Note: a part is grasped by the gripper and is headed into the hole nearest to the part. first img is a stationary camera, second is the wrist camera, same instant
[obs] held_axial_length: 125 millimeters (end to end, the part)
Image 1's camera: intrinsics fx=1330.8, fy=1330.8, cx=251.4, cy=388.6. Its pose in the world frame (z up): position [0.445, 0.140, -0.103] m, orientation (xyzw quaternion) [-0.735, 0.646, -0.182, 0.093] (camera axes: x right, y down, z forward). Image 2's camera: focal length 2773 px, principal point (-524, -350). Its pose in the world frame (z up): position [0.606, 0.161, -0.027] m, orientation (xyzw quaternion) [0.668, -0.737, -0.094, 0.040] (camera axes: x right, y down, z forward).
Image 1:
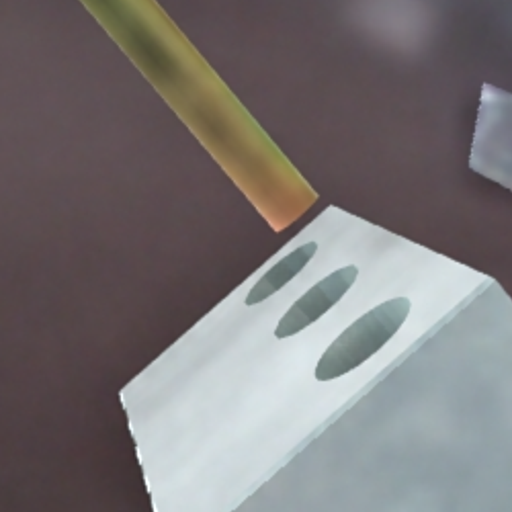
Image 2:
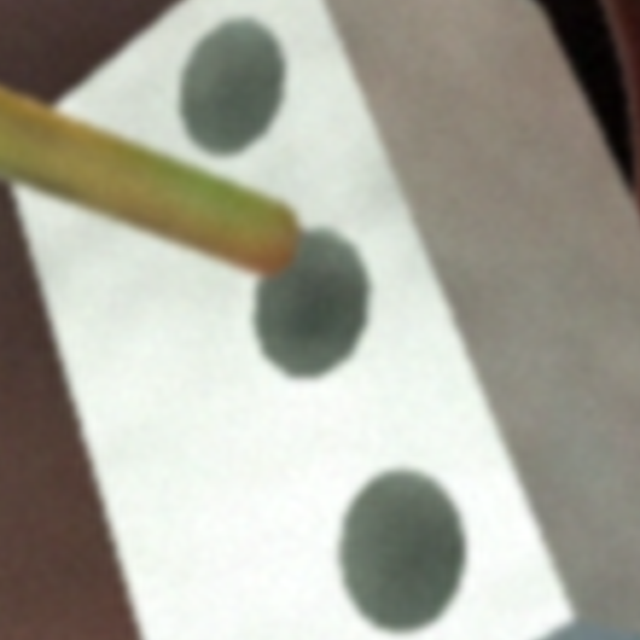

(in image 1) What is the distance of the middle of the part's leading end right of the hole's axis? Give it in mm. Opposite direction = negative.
5
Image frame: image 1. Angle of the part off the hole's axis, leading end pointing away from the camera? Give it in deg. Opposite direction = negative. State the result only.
-3.8
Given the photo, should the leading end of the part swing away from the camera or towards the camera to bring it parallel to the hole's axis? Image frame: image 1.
Away
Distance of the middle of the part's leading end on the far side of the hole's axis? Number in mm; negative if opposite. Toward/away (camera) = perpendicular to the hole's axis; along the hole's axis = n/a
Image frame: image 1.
1
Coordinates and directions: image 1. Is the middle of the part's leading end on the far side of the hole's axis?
Yes
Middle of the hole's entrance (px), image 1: (315, 301)
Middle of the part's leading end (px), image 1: (297, 213)
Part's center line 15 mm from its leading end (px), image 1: (206, 104)
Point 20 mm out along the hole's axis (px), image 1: (196, 161)
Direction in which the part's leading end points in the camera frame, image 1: [0.64, 0.73, 0.22]
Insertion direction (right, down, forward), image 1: [0.64, 0.71, 0.28]
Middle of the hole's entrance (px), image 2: (310, 302)
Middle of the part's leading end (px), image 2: (270, 239)
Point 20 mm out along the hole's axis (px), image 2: (120, 244)
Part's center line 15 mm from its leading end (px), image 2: (122, 180)
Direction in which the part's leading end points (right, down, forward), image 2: [0.84, 0.37, 0.40]
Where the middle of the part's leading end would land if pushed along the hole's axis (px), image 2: (349, 264)
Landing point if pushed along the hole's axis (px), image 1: (346, 272)
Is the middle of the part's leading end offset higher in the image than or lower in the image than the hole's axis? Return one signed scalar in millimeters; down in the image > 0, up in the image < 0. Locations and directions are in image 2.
-4
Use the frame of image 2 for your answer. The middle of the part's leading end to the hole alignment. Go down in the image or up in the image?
Down
